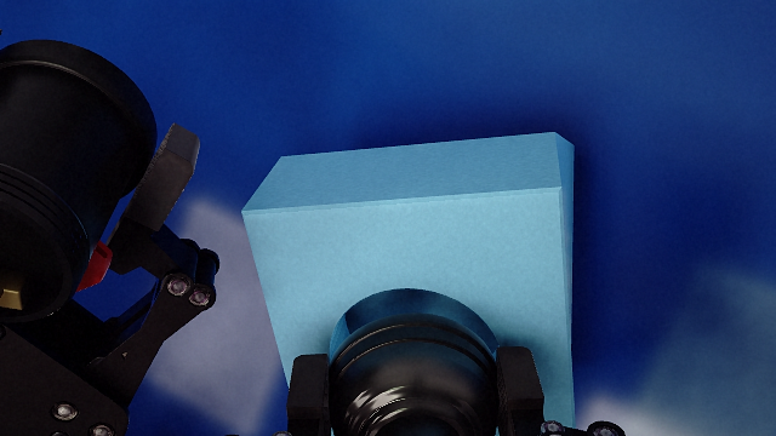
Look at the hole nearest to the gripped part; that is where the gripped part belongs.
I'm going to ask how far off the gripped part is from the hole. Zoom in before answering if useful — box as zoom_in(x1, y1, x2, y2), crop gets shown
zoom_in(240, 126, 550, 436)
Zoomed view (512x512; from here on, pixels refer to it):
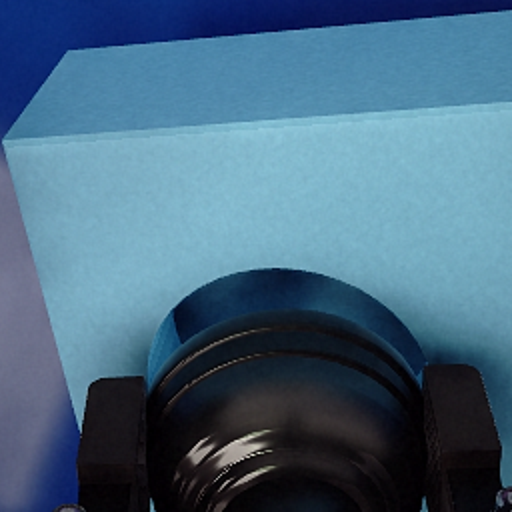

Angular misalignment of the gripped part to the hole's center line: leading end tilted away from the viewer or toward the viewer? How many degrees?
2° away

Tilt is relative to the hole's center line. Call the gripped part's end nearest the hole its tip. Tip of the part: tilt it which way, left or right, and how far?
10° to the right

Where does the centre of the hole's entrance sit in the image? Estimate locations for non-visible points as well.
(287, 389)

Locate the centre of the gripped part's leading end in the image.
(283, 424)

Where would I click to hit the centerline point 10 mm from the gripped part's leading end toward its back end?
(286, 471)

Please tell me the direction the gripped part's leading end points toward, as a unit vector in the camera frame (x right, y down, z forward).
[-0.02, -0.45, 0.89]

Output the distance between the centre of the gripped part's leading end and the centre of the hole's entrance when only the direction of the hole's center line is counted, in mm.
7.8

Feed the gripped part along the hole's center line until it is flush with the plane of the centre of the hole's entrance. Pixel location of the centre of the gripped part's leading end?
(289, 390)

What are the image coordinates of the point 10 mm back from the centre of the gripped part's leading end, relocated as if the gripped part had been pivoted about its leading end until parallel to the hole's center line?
(274, 471)
